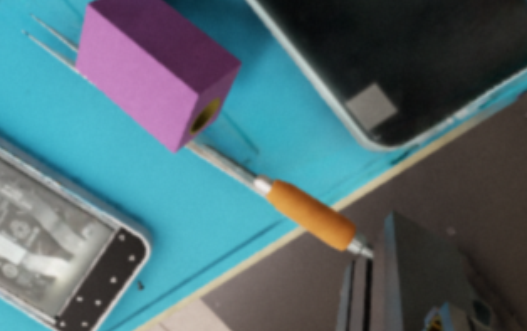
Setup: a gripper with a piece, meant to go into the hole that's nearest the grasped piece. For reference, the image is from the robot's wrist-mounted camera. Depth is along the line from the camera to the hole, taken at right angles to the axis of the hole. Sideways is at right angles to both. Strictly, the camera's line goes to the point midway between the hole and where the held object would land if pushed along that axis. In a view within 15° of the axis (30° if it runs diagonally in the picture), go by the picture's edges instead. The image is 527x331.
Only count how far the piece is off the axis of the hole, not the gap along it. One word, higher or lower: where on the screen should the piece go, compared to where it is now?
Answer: higher
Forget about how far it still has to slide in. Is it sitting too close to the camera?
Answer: Yes
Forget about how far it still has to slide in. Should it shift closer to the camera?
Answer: No
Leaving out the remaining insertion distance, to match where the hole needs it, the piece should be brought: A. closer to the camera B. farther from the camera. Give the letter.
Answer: B
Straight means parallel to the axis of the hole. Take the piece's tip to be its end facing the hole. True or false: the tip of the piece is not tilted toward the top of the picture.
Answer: True
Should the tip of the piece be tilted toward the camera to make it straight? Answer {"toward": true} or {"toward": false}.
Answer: {"toward": false}
